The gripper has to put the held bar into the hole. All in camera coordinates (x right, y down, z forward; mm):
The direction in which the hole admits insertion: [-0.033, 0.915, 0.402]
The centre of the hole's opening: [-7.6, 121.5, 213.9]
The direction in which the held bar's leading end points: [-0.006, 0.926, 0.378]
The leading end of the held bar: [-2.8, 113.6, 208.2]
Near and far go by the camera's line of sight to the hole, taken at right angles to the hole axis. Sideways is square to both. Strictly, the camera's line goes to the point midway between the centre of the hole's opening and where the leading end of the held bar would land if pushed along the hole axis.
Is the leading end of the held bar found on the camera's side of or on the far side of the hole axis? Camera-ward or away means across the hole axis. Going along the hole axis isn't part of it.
camera's side

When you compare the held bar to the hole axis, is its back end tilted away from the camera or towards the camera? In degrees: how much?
away, 1°

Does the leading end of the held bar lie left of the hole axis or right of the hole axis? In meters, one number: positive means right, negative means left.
0.004

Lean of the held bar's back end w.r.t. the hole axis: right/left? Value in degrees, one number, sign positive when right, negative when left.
-2
